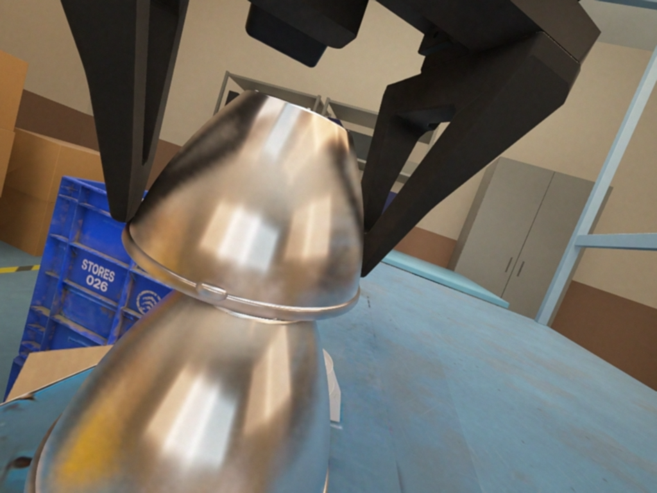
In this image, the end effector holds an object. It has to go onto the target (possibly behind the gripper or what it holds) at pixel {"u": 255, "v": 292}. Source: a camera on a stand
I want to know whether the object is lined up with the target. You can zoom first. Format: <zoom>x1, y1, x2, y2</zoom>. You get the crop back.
<zoom>20, 80, 430, 490</zoom>
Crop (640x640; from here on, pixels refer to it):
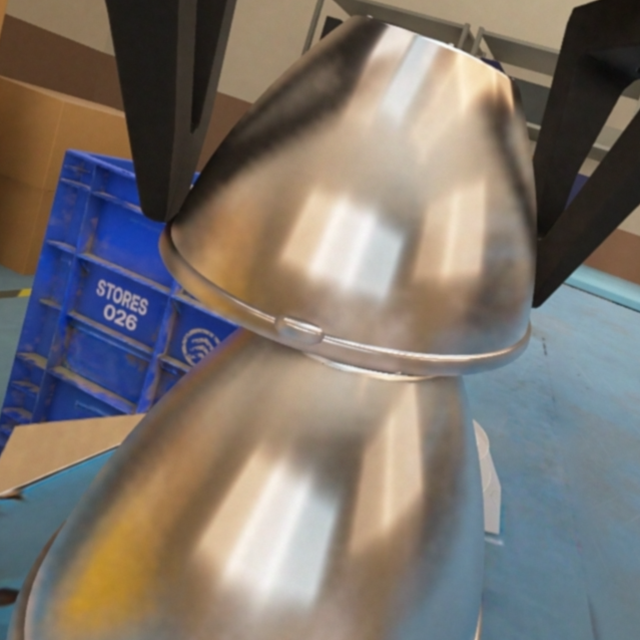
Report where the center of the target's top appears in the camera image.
(367, 331)
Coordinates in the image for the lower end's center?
(366, 275)
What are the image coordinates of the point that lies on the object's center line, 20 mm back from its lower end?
(396, 183)
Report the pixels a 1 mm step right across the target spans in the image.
6.1
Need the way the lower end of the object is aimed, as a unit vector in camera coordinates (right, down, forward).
[-0.35, 0.91, 0.23]
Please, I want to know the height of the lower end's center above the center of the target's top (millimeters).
4.6
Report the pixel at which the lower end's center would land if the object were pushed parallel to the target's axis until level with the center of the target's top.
(359, 296)
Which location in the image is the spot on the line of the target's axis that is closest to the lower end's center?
(375, 305)
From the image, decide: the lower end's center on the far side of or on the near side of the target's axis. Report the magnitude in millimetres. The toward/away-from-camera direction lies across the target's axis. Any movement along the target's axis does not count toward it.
19.9 mm to the far side
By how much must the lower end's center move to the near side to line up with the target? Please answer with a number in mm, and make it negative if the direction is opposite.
19.9
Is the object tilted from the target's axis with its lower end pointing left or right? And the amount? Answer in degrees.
0°
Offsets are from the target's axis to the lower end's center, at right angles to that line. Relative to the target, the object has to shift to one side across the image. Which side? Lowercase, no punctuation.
right
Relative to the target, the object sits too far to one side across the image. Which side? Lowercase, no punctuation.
left
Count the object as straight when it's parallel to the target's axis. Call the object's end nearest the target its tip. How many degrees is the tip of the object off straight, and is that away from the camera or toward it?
7°, away from the camera
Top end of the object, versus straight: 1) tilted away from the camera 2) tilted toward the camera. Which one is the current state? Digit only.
2
